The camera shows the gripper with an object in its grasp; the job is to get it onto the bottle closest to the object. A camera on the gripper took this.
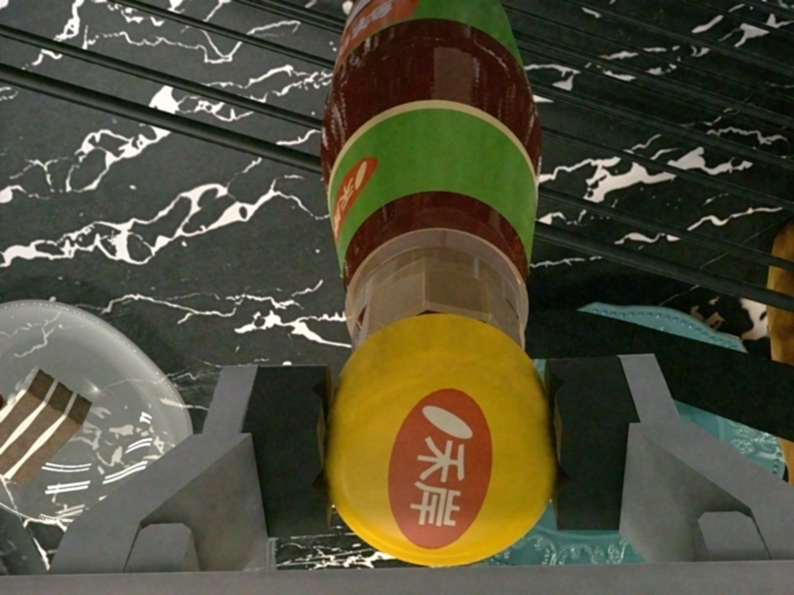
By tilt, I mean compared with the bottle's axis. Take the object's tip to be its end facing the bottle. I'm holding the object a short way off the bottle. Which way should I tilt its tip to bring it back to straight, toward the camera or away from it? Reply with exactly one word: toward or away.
toward

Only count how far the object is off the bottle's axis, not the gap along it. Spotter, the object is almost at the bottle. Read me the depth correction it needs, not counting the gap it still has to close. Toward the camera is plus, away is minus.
+2.0 mm
